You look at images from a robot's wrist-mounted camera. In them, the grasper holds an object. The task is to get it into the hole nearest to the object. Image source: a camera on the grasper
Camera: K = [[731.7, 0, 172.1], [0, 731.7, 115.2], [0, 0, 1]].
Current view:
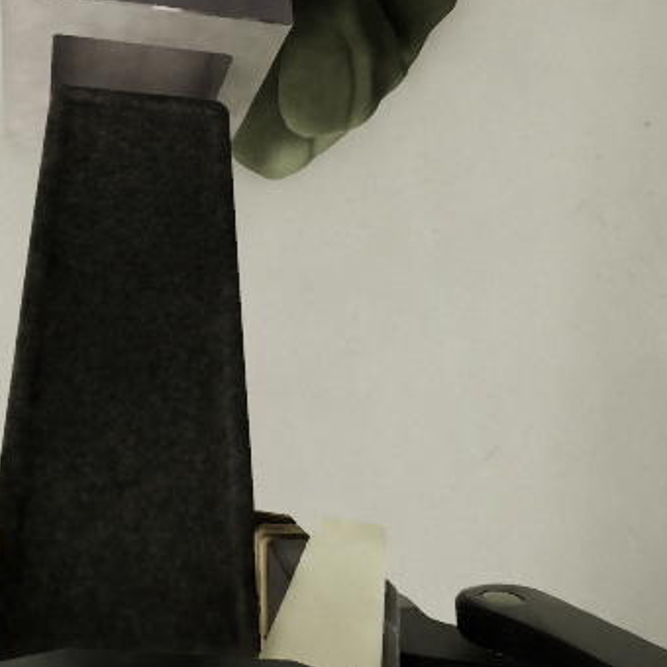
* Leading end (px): [135, 125]
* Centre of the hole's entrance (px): [137, 78]
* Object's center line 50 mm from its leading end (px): [129, 286]
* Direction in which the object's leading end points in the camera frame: [0.00, -0.77, 0.63]
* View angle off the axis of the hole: 56°
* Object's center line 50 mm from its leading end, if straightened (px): [129, 297]
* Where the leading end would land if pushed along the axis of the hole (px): [137, 79]
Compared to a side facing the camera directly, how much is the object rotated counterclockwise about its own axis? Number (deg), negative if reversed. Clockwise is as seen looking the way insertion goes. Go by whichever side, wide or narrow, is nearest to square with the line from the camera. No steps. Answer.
-6
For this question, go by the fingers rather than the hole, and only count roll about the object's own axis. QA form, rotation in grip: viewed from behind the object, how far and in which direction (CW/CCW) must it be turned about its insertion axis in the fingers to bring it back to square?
6° CCW
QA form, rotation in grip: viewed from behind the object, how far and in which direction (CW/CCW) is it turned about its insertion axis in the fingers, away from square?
6° CW
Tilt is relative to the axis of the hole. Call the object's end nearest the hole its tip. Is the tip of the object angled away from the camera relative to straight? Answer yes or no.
yes
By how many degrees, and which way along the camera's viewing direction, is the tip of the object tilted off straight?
8° away from the camera
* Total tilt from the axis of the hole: 8°
